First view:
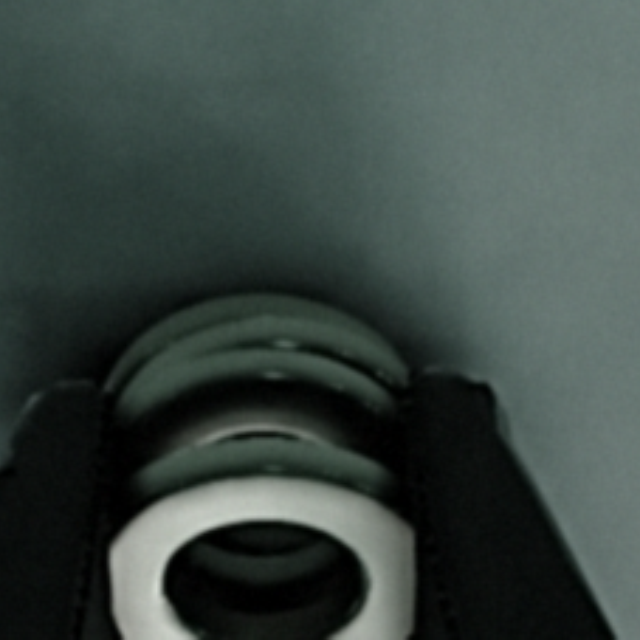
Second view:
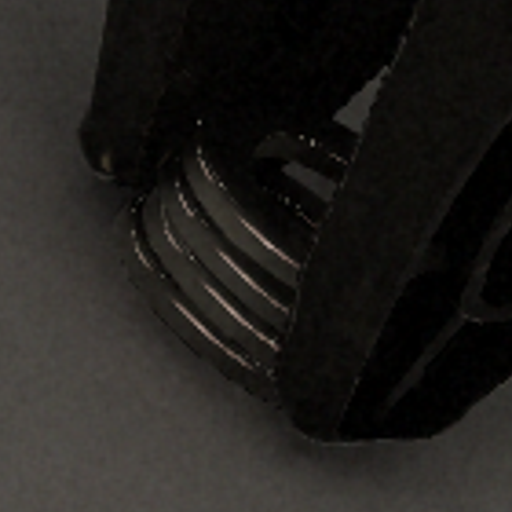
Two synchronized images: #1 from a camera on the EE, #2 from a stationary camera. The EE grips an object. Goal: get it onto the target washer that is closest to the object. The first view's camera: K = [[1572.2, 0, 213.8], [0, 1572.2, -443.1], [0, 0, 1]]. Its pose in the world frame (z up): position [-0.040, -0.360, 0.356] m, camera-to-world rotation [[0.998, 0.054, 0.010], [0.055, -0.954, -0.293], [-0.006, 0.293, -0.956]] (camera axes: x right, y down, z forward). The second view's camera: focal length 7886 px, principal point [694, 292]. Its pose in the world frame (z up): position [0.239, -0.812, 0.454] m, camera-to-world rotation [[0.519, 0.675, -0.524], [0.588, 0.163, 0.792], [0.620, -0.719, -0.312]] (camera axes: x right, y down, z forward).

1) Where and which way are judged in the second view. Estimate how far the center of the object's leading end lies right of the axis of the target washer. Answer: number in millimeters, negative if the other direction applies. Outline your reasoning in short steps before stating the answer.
Leading end at [315, 218], target washer at [300, 243]
Gap along the axis ≈ 2.0 mm
Pushed straight on, it lands at [295, 242]
Its miss has a component of 4.7 px left
Scale that way ≈ 16.07 px/mm
Offset = 4.7 / 16.07 = 0.3 mm
Answer: -0.3

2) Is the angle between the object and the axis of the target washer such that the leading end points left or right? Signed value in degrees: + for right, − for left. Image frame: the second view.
4

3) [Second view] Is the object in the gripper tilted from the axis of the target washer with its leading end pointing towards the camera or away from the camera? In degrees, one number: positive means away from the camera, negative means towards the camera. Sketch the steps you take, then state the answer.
If it were straight, the object would be seen about 70° from end-on
It's seen about 63° from end-on
Its back end leans 70 - 63 = 7° towards the camera, so its leading end points away from the camera
Answer: 7
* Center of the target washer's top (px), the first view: [262, 512]
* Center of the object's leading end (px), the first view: [261, 550]
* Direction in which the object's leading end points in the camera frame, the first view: [0.00, -0.43, 0.90]
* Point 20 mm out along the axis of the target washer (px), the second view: [496, 9]
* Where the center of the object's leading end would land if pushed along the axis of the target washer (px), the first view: [261, 518]

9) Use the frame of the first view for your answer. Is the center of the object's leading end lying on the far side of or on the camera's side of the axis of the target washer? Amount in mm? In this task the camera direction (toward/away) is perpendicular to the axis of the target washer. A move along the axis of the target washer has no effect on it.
Far side, 0.5 mm

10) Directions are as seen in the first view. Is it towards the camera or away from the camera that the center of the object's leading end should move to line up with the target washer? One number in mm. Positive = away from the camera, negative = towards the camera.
-0.5

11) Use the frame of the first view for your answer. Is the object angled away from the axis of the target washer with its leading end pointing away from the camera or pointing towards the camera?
Towards

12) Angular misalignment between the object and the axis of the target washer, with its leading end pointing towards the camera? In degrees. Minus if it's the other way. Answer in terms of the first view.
9
